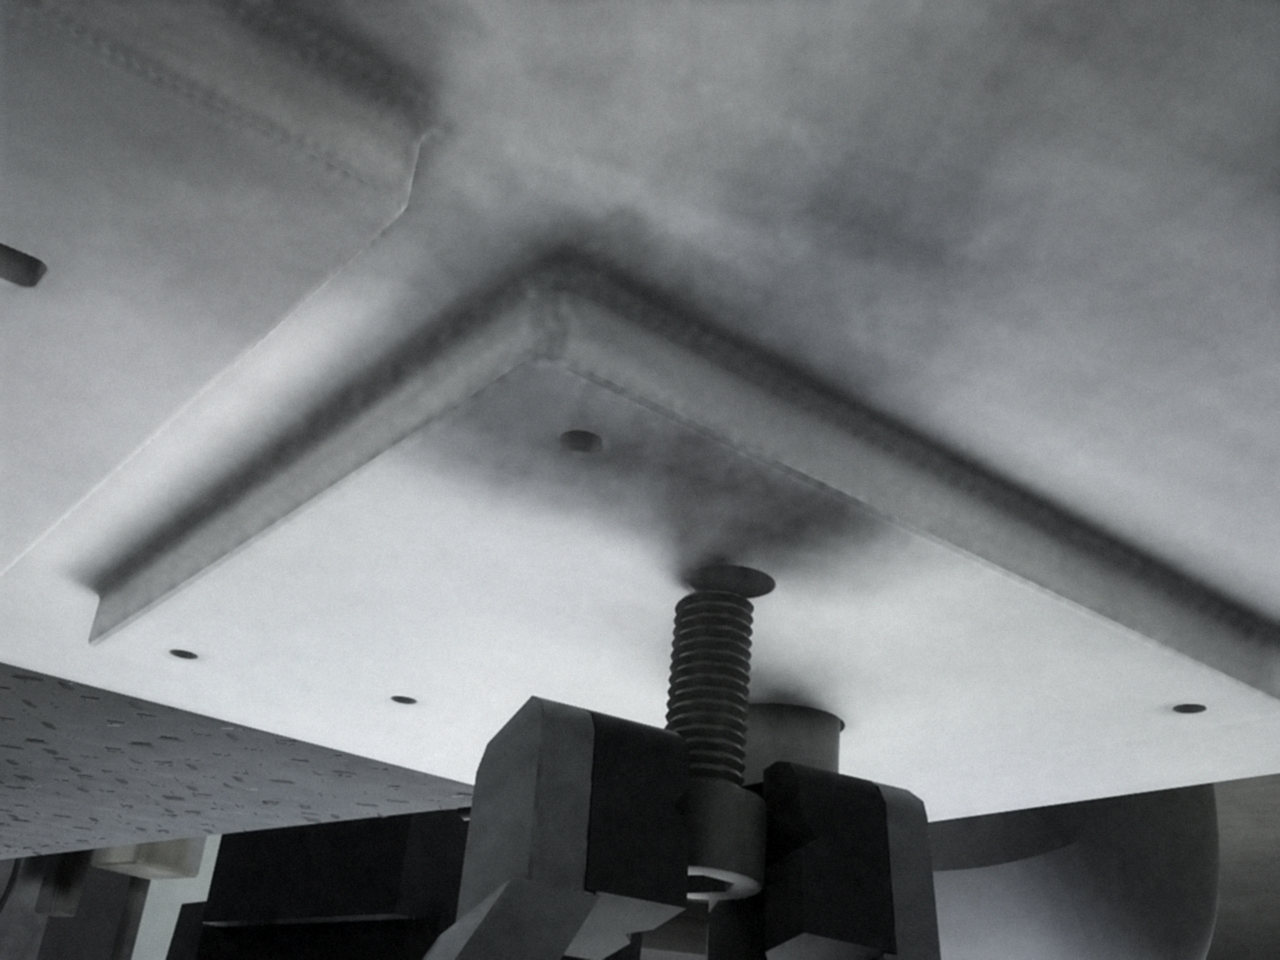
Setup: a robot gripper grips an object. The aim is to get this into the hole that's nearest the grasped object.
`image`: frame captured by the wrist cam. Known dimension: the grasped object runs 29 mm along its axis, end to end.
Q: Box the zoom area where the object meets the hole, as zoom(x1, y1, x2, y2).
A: zoom(490, 460, 990, 960)
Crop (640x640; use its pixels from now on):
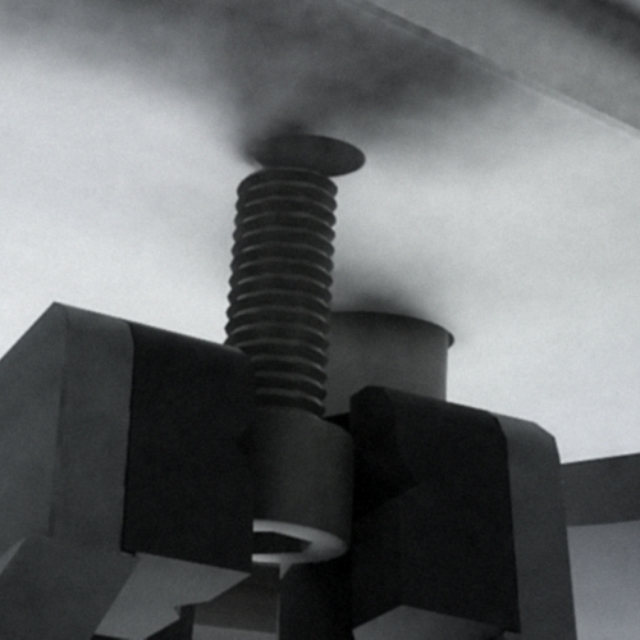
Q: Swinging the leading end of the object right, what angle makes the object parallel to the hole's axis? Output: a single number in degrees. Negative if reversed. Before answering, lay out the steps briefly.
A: Leading end at [287, 185]
20 mm back along its center line: [270, 428]
If it were straight, that would be at [269, 432]
The difference has a component of 0.6 px right
At about 13.29 px/mm, that's 0.6 / 13.29 = 0.0 mm
Its tail end leans asin(0.0 / 20) = 0° that way
=> 0
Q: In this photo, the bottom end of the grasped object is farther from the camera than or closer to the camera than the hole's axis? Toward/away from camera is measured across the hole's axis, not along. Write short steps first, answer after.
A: Leading end at [287, 185], hole at [308, 157]
Gap along the axis ≈ 1.9 mm
Pushed straight in, it lands at [289, 163]
Its miss has a component of 7.6 px farther from the camera
Scale that way ≈ 4.62 px/mm
Offset = 7.6 / 4.62 = 1.6 mm
=> farther
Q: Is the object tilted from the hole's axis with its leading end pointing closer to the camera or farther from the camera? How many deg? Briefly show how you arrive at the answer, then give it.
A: If it were straight, the object would be seen about 69° from end-on
It's seen about 65° from end-on
Its tail end leans 69 - 65 = 4° closer to the camera, so its leading end points farther from the camera
=> 4° farther
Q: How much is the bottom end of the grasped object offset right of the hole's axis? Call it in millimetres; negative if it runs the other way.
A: -1.6
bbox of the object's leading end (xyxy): [237, 164, 338, 206]
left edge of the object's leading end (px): [236, 182]
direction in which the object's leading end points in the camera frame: [0.09, -0.86, 0.50]
